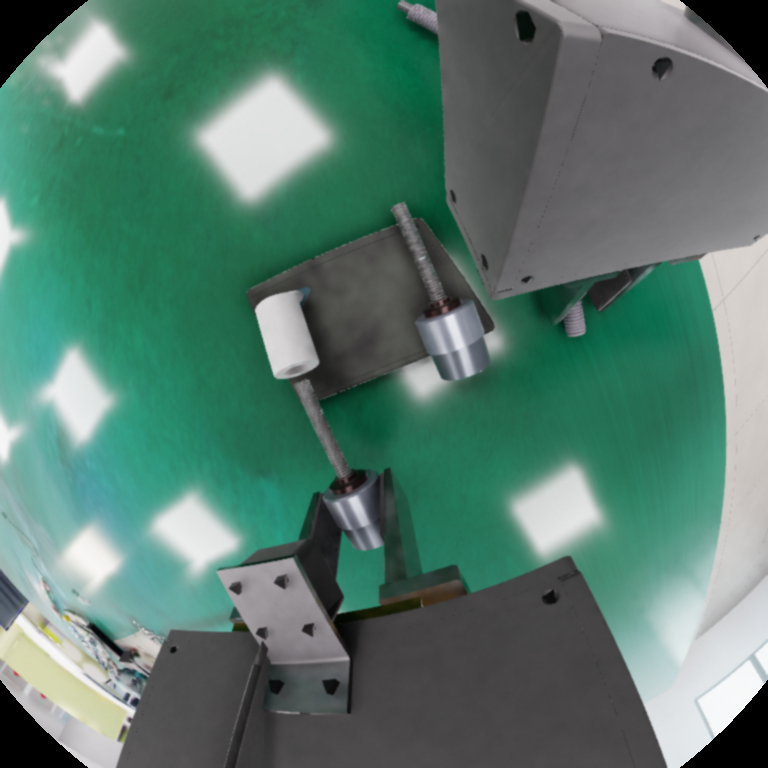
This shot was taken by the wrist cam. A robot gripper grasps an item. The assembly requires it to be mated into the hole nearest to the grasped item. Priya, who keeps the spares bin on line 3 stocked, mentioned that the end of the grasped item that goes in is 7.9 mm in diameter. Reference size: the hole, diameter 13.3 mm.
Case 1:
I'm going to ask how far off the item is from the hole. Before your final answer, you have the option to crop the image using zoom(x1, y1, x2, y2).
zoom(250, 340, 360, 450)
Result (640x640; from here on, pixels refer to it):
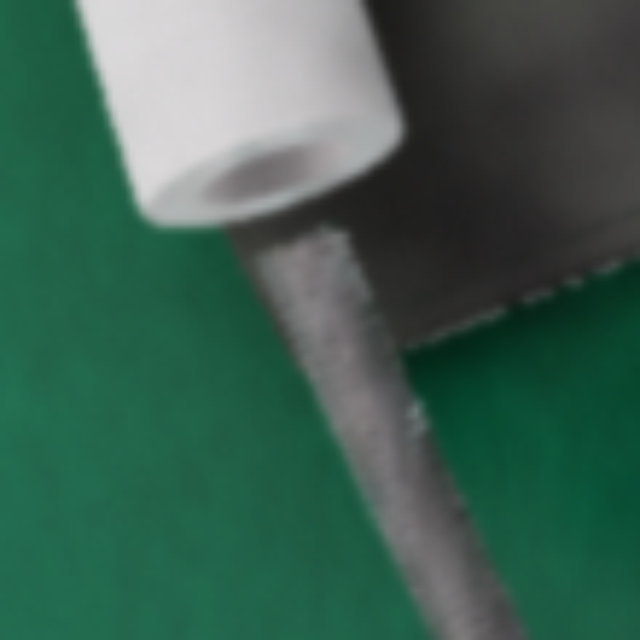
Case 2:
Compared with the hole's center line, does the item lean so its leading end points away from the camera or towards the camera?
towards
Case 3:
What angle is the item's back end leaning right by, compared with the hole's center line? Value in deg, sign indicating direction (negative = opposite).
5
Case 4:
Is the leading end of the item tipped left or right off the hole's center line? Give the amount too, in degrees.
5° left
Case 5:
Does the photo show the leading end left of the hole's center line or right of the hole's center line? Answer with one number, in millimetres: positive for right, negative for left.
0.0
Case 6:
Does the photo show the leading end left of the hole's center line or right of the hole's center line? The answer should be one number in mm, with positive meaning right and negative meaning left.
0.0
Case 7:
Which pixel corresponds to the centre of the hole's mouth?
(274,173)
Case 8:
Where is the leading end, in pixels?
(296,240)
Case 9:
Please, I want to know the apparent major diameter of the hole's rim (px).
158
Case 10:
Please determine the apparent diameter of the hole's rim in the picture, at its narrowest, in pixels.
42
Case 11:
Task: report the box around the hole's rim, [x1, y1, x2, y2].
[199, 140, 349, 204]
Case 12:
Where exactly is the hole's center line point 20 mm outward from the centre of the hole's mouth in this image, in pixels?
(349,394)
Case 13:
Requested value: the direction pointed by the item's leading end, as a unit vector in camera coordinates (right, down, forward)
[-0.39, -0.91, -0.12]
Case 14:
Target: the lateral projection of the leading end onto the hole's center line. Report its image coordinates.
(296,239)
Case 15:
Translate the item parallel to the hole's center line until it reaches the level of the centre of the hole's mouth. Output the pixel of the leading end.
(273,173)
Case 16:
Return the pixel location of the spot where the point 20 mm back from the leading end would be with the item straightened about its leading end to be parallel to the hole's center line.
(373,463)
